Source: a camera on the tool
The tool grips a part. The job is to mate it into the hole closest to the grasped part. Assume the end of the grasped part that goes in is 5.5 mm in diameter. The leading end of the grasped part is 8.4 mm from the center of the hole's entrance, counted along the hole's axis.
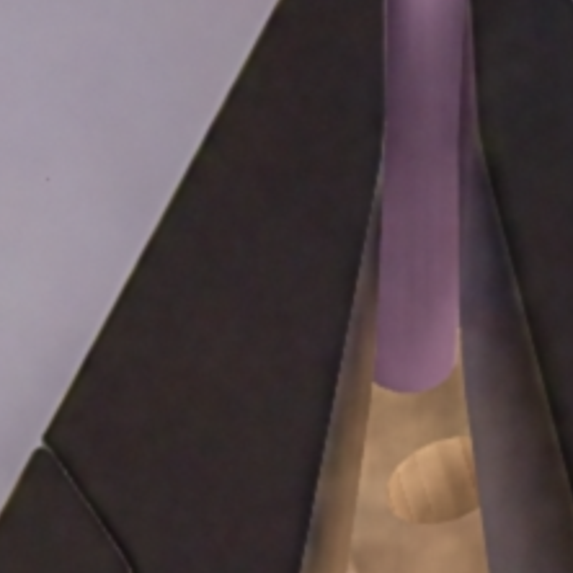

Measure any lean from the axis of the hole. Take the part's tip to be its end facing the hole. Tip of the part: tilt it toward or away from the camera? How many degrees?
Toward, 12°
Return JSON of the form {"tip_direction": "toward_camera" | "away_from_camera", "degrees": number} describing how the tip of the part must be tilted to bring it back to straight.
{"tip_direction": "toward_camera", "degrees": 12}
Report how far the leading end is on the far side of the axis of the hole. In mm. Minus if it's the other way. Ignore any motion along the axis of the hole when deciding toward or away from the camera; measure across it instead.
0
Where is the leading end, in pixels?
(407, 367)
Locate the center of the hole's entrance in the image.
(445, 479)
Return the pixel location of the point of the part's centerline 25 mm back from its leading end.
(422, 12)
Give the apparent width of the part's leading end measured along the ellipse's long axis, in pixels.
97 px
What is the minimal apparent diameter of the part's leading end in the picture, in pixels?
71 px
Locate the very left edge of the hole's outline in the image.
(386, 501)
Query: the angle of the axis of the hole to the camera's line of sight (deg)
52°
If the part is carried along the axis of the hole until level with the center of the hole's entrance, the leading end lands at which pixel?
(443, 483)
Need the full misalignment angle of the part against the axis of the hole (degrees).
18°
